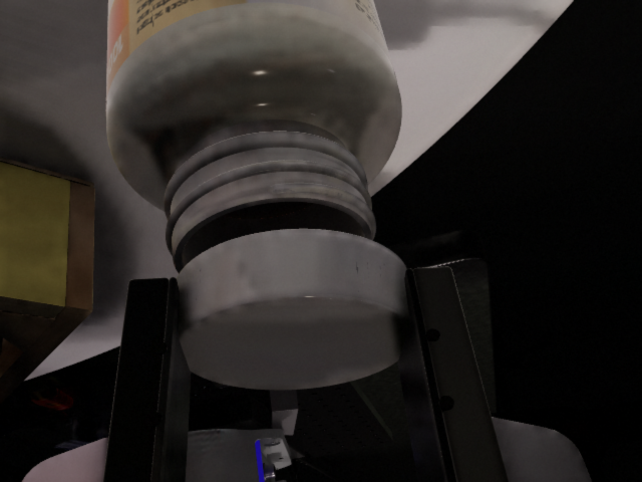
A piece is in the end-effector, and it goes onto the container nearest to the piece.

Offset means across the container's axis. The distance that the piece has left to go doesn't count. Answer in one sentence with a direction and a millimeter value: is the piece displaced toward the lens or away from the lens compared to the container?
It is displaced 2.4 mm away from the lens.
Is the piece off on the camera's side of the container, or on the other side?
the other side
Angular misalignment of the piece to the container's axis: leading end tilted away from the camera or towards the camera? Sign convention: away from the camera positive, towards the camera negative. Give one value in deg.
0
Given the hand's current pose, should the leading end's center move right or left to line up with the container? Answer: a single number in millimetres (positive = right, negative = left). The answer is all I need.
-2.1
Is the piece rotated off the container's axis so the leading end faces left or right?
right
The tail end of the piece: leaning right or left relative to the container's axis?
left
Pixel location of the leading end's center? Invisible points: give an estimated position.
(292, 289)
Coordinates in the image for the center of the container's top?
(275, 253)
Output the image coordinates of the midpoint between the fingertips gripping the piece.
(293, 305)
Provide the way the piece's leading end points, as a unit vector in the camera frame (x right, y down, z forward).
[-0.07, -0.86, 0.51]
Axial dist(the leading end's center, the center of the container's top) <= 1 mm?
no
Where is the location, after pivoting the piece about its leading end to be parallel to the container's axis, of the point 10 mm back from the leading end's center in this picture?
(300, 343)
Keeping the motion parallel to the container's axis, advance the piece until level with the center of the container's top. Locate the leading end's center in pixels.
(288, 258)
